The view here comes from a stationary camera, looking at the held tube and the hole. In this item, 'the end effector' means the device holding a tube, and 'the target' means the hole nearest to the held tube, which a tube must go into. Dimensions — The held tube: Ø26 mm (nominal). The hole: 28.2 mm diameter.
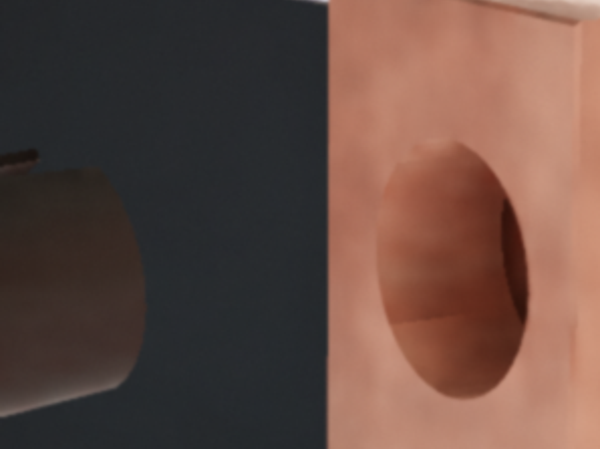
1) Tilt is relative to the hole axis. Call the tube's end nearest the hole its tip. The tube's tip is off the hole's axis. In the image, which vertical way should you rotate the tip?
Down

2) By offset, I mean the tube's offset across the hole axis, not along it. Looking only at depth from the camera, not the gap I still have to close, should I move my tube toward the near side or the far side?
Toward the near side.

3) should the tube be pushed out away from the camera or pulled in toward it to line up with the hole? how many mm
pulled in toward the camera, 6.3 mm

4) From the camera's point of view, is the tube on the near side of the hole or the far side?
The far side.

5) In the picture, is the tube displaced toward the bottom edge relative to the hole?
No

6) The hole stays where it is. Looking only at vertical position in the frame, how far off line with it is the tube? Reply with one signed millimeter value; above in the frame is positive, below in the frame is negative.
+5.4 mm
